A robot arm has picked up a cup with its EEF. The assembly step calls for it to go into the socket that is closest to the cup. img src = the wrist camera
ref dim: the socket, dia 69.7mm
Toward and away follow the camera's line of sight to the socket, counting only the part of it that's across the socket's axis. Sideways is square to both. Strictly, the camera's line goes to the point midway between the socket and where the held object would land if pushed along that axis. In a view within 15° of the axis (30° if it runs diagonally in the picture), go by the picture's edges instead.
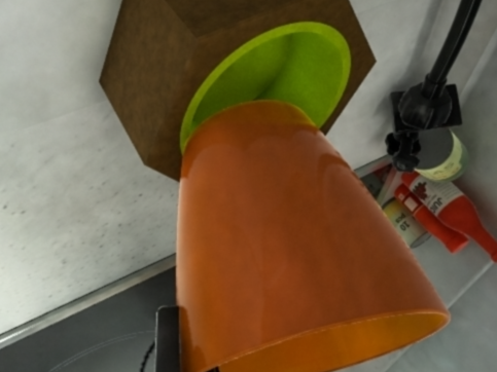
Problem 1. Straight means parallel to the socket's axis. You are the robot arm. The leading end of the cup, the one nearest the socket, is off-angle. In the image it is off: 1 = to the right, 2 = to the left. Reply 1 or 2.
1

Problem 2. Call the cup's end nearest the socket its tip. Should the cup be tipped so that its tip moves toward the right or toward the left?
Its tip should move toward the left.

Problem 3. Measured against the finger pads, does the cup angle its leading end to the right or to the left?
Left

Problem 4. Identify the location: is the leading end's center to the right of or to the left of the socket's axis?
Left

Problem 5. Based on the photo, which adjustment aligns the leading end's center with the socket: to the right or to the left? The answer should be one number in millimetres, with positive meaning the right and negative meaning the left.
14.4
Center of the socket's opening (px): (269, 110)
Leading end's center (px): (246, 141)
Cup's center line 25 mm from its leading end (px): (264, 197)
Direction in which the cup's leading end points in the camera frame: [-0.21, -0.81, 0.55]
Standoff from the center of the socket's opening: 7.3 mm
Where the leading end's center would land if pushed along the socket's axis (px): (236, 129)
